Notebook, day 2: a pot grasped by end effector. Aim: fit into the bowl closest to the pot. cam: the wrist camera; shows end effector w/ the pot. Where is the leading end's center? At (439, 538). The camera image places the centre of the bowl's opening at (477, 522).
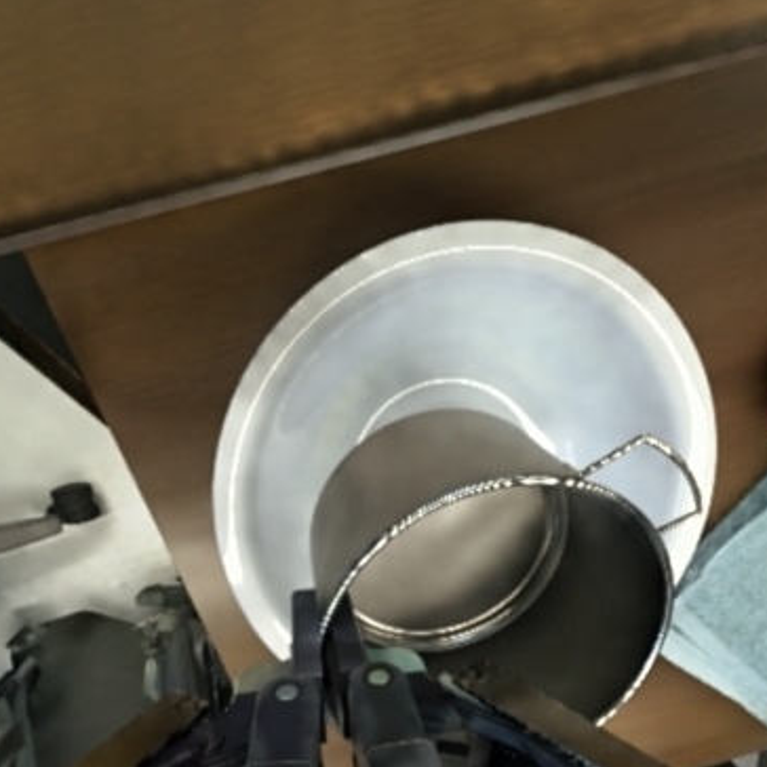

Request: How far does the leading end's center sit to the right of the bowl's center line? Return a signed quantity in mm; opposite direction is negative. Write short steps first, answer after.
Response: Leading end at (439, 538), bowl at (477, 522)
Gap along the axis ≈ 37.2 mm
Pushed straight in, it lands at (420, 504)
Its miss has a component of 57.6 px to the left
Scale that way ≈ 2.39 px/mm
Offset = 57.6 / 2.39 = 24.1 mm
Answer: -24.1

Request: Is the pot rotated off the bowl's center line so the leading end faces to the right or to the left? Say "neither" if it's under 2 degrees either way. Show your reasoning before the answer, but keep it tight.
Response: Leading end at (439, 538)
50 mm back along its center line: (482, 619)
If it were straight, that would be at (475, 606)
The difference has a component of 8.6 px to the right
At about 3.51 px/mm, that's 8.6 / 3.51 = 2.5 mm
Its back end leans asin(2.5 / 50) = 3° that way, so its leading end points to the left
Answer: left

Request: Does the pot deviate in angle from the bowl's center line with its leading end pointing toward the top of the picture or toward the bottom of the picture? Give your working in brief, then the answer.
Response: Leading end at (439, 538)
50 mm back along its center line: (482, 619)
If it were straight, that would be at (475, 606)
The difference has a component of 14.2 px toward the bottom of the picture
At about 3.16 px/mm, that's 14.2 / 3.16 = 4.5 mm
Its back end leans asin(4.5 / 50) = 5° that way, so its leading end points toward the top of the picture
Answer: up

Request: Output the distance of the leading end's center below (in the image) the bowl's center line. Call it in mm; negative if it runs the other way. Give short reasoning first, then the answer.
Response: Leading end at (439, 538), bowl at (477, 522)
Gap along the axis ≈ 37.2 mm
Pushed straight in, it lands at (420, 504)
Its miss has a component of 20.8 px toward the top of the picture
Scale that way ≈ 2.34 px/mm
Offset = 20.8 / 2.34 = 8.9 mm
Answer: -8.9

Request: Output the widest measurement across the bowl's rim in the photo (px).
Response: 483 px

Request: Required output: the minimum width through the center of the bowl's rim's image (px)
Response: 433 px

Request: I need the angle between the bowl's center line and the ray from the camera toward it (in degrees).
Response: 25 degrees

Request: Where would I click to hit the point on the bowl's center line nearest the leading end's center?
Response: (503, 557)
